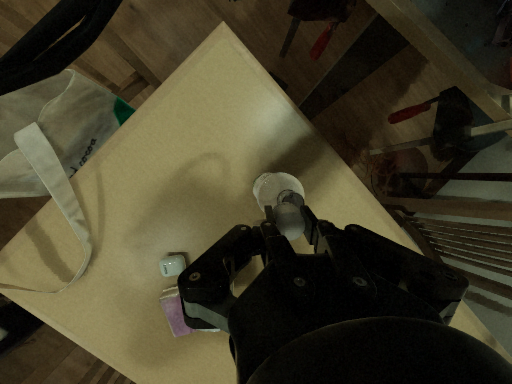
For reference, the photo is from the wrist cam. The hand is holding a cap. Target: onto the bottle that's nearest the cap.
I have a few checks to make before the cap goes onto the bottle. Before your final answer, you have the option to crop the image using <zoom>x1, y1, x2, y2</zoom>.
<zoom>220, 170, 320, 270</zoom>
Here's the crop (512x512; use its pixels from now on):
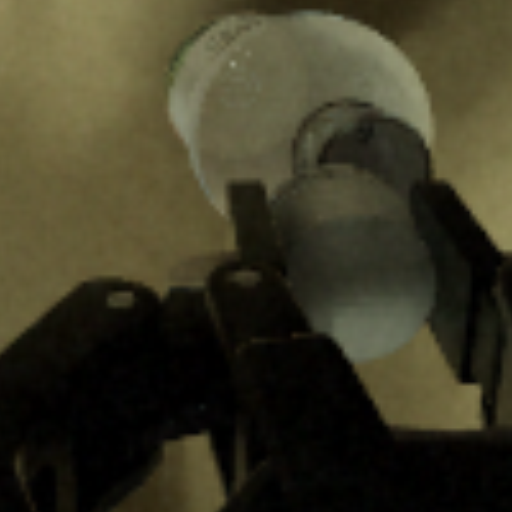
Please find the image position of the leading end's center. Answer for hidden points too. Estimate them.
[331, 240]
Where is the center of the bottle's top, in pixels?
[374, 174]
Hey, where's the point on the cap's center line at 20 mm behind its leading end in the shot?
[351, 283]
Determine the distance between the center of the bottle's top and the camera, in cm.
18.1 cm
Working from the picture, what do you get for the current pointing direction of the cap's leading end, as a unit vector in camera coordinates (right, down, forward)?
[-0.01, -0.25, 0.97]
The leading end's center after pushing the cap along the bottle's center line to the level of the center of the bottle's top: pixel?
[326, 234]
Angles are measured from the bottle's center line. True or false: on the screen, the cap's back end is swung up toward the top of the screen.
False
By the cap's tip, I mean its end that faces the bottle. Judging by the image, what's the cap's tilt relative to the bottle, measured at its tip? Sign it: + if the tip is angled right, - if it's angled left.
4°
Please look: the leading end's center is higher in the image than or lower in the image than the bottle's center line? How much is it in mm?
lower, 12.6 mm
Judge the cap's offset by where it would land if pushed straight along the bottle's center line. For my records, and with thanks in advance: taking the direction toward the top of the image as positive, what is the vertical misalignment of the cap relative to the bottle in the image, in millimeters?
-12.6 mm
